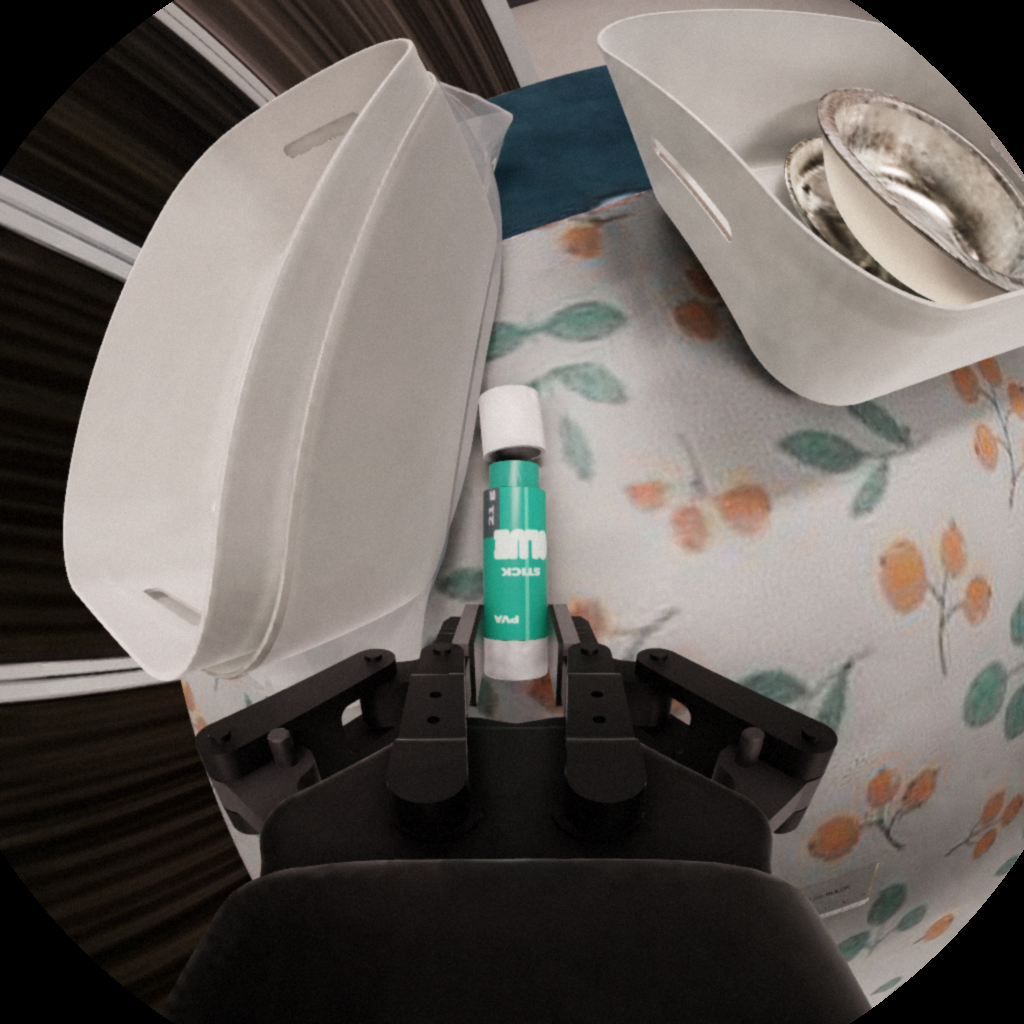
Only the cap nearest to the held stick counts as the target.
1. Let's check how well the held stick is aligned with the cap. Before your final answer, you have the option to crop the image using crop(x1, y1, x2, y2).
crop(370, 380, 660, 670)
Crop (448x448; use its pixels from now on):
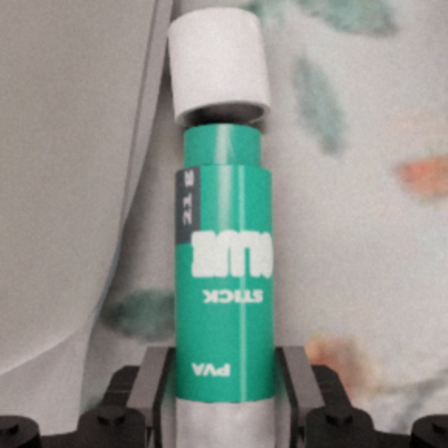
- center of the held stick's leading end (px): (222, 133)
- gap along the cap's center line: 4.0 mm
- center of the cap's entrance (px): (223, 116)
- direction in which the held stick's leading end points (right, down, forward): [-0.01, -0.99, 0.15]
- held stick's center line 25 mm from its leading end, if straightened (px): (233, 232)
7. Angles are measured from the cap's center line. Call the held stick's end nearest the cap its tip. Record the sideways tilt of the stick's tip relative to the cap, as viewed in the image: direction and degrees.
Right, 5°
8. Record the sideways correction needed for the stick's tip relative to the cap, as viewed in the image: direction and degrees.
Left, 5°
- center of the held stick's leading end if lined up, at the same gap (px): (225, 131)
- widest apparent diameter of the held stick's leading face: 77 px
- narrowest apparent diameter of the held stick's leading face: 20 px
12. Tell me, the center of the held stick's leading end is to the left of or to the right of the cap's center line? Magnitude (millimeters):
left, 0.7 mm
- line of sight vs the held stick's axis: 75°
